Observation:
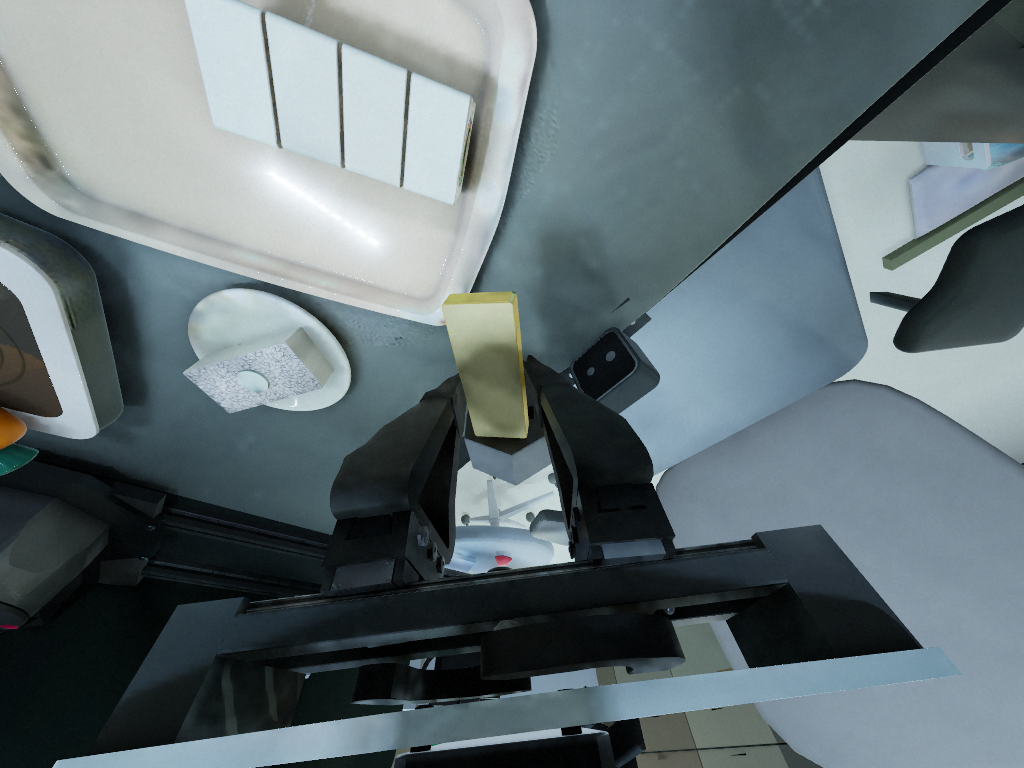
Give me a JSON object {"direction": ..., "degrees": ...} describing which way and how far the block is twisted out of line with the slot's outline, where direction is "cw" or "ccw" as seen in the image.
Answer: {"direction": "cw", "degrees": 11}

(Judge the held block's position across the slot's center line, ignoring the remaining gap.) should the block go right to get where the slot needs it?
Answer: yes

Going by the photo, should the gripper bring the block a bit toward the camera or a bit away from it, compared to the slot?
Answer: A bit away from the camera, 13.8 mm.

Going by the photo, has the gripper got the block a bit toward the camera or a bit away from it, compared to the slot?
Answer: A bit toward the camera, 13.8 mm.
